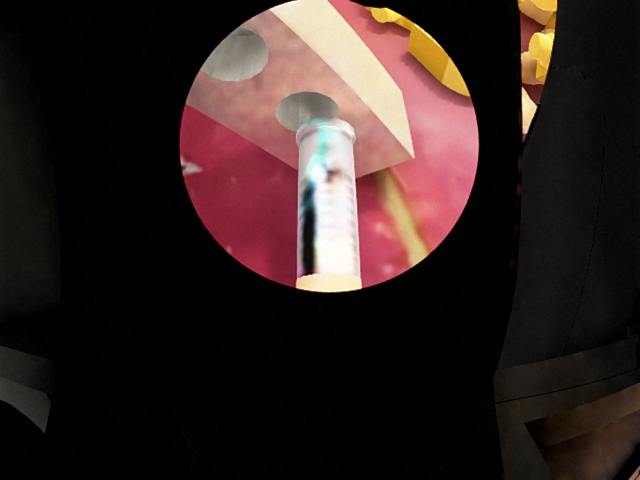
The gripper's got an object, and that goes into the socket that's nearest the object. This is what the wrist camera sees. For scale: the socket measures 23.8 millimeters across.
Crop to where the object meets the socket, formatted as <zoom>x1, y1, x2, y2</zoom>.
<zoom>180, 60, 440, 320</zoom>
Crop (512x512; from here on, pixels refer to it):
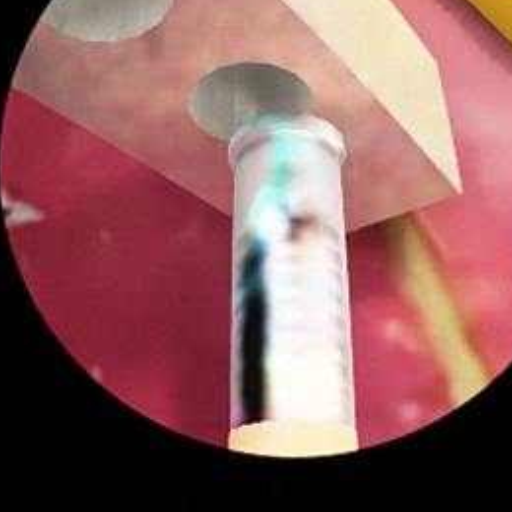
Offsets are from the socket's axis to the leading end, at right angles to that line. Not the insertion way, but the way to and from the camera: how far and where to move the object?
9.9 mm closer to the camera
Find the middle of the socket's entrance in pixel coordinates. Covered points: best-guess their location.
(251, 105)
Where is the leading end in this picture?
(286, 145)
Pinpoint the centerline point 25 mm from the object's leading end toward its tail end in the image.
(289, 254)
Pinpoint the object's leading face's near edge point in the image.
(287, 108)
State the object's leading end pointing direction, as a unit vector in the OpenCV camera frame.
[-0.01, -0.94, 0.33]
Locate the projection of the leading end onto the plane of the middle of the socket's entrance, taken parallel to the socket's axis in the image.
(286, 137)
